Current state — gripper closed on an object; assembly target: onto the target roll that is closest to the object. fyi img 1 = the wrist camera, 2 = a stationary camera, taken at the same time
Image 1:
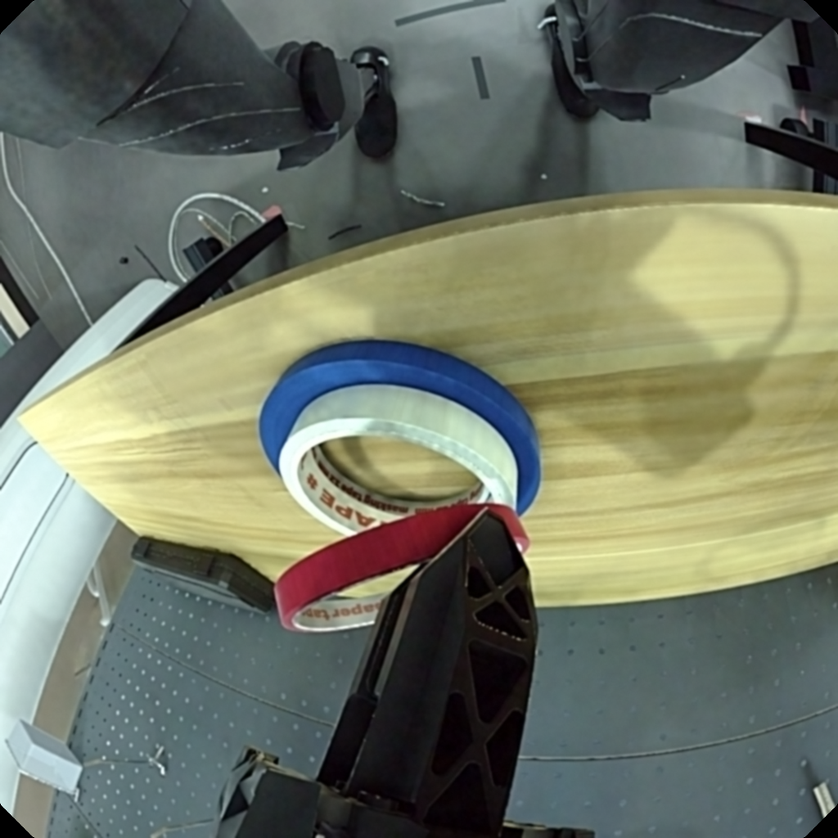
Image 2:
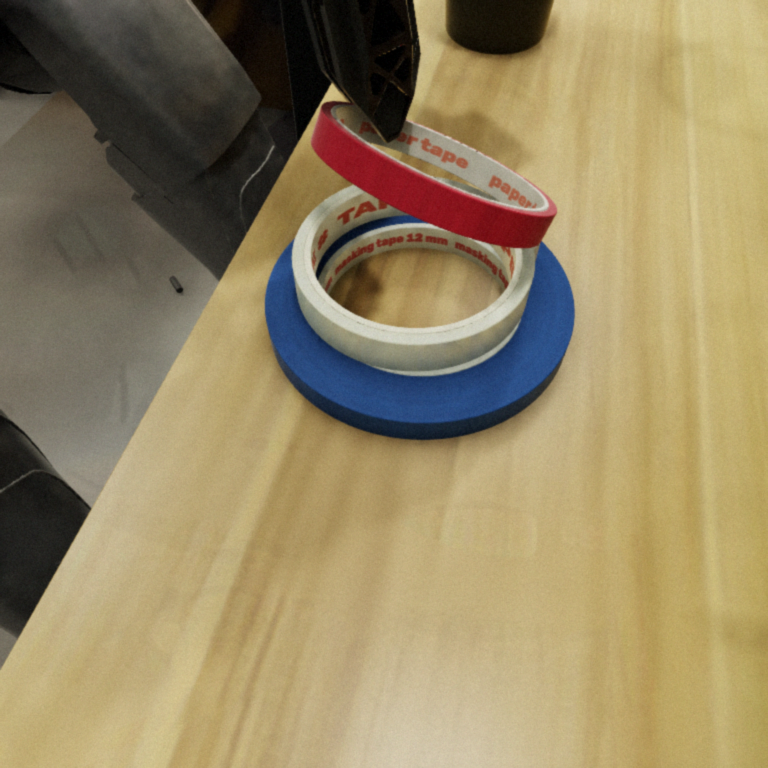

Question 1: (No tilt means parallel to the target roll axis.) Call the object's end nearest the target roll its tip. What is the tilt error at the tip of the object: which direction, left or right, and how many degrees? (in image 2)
Left, 20°

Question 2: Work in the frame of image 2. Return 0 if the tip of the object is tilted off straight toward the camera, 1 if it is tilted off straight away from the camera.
0

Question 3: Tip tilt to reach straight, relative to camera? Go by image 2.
23° away from the camera.

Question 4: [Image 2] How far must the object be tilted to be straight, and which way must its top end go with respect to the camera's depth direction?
23 degrees, top end toward the camera

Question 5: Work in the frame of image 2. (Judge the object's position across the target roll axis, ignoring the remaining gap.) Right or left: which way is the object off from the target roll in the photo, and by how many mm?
Right, 3 mm

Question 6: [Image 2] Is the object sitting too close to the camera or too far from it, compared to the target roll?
Too far
